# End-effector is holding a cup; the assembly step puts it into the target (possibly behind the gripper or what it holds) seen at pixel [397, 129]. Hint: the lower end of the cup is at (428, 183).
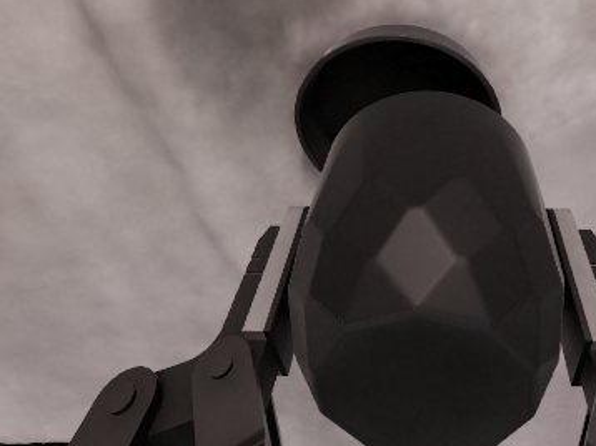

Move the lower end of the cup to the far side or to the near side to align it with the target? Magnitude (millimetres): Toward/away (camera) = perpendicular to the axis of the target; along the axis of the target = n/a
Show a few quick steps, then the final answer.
Leading end at (428, 183), target at (397, 129)
Gap along the axis ≈ 18.6 mm
Pushed straight in, it lands at (429, 149)
Its miss has a component of 16.6 px to the far side
Scale that way ≈ 1.98 px/mm
Offset = 16.6 / 1.98 = 8.4 mm
Answer: Near side, 8.4 mm
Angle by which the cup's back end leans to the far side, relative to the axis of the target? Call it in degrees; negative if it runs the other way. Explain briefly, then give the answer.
Leading end at (428, 183)
50 mm back along its center line: (424, 315)
If it were straight, that would be at (424, 327)
The difference has a component of 11.6 px to the near side
At about 2.37 px/mm, that's 11.6 / 2.37 = 4.9 mm
Its back end leans asin(4.9 / 50) = 6° that way, so its leading end points to the far side
Answer: -6
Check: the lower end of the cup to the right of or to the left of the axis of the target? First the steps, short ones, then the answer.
Leading end at (428, 183), target at (397, 129)
Gap along the axis ≈ 18.6 mm
Pushed straight in, it lands at (429, 149)
Its miss has a component of 33.8 px right
Scale that way ≈ 2.48 px/mm
Offset = 33.8 / 2.48 = 13.6 mm
Answer: Right
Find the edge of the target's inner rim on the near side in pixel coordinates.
(402, 41)
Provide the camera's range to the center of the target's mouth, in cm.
16.6 cm
